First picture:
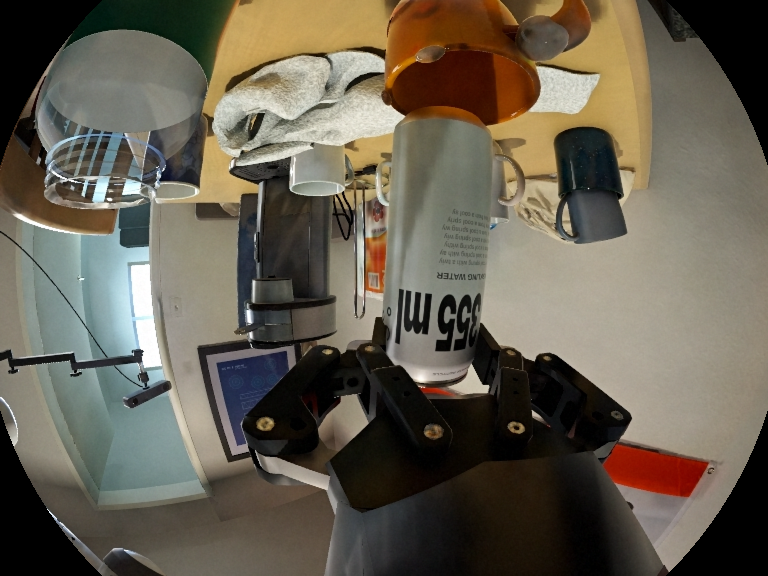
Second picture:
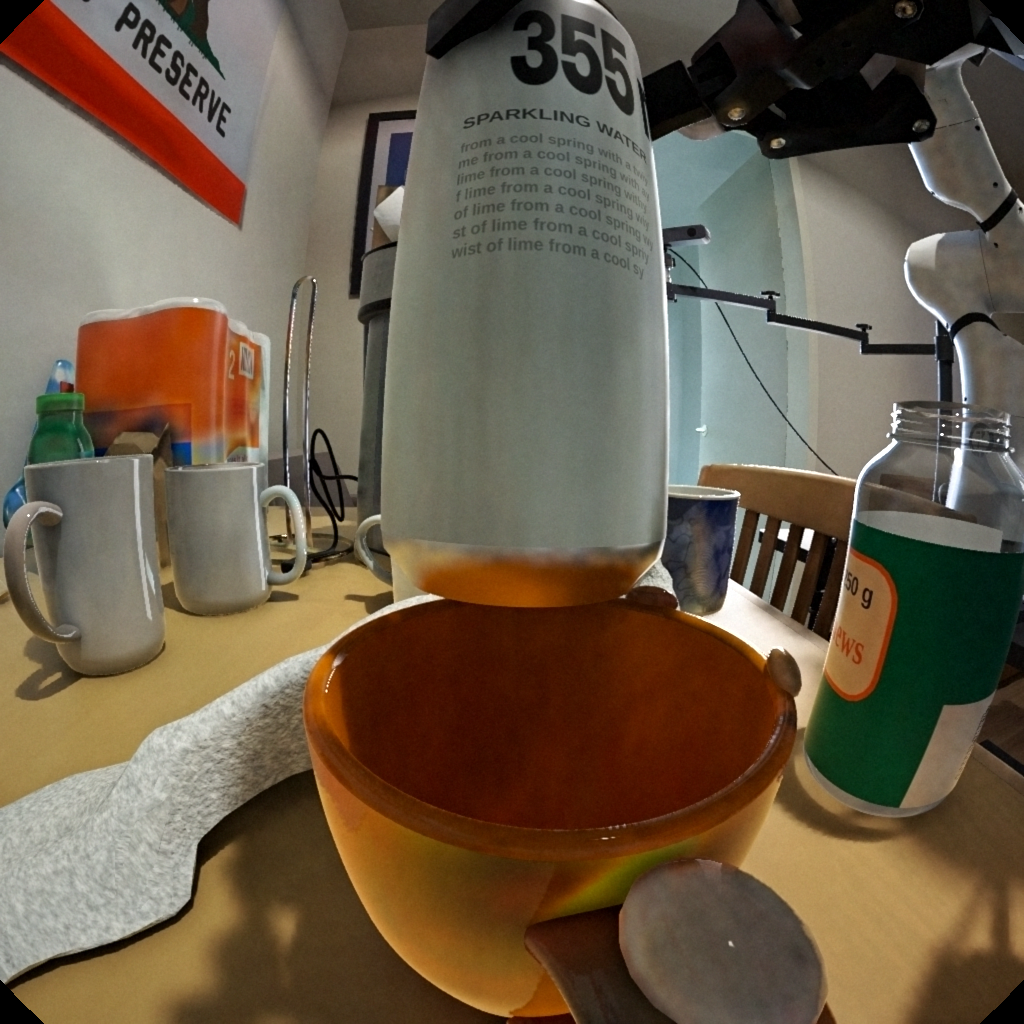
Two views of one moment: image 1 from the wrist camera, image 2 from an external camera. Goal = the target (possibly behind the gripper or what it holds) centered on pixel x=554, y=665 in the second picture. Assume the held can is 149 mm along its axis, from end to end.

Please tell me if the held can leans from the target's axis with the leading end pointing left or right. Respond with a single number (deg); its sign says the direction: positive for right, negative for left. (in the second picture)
0.0
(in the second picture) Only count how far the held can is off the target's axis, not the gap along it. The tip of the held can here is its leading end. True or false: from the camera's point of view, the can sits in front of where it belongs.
False
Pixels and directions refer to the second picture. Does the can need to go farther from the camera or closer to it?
Closer to the camera, by 19 mm.
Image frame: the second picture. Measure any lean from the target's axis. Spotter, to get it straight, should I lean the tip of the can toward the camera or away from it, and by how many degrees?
Away from the camera, 6.0°
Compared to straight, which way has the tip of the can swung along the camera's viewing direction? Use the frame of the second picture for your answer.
Toward the camera
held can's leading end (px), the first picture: (443, 122)
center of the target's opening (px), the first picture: (463, 95)
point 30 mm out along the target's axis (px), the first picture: (469, 142)
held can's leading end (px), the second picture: (521, 582)
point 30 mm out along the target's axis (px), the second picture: (562, 496)
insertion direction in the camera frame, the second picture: [-0.02, 0.99, 0.16]
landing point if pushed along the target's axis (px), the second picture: (520, 623)
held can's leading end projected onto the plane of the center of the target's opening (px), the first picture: (441, 109)
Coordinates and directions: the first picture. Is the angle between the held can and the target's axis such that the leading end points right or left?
right
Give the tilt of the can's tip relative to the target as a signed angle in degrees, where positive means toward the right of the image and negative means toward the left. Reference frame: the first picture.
+5.3°
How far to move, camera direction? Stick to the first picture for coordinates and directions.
15 mm toward the camera.
